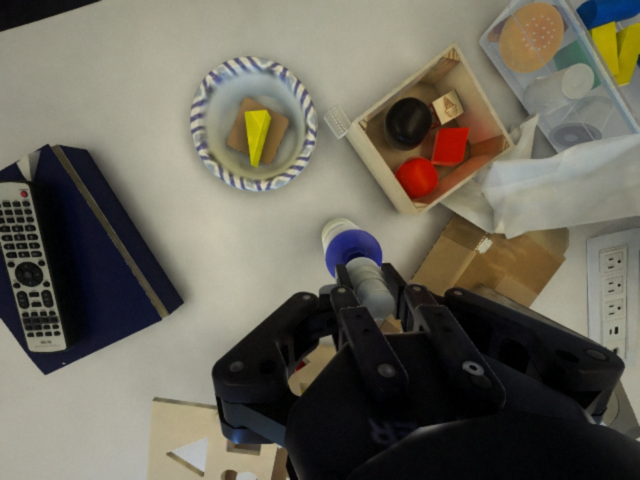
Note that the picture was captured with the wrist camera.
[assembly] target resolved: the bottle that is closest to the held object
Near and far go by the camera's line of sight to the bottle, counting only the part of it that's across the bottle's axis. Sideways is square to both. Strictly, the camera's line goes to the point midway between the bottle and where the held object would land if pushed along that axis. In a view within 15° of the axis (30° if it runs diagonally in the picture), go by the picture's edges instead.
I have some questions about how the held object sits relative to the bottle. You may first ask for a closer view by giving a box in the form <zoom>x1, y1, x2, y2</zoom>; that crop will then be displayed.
<zoom>310, 220, 410, 320</zoom>
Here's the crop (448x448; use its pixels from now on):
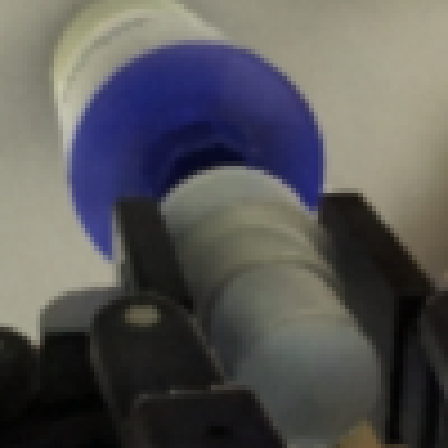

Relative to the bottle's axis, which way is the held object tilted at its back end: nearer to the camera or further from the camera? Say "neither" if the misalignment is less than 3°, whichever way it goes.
neither

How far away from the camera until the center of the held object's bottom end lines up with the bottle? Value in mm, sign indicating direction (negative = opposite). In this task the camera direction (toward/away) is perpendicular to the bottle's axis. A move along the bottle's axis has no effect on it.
-2
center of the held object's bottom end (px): (229, 249)
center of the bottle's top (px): (212, 195)
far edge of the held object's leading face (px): (270, 319)
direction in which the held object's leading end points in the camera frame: [-0.02, -0.18, 0.98]
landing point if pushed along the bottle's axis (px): (206, 209)
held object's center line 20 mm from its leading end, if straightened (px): (255, 295)
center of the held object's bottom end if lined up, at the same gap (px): (236, 234)
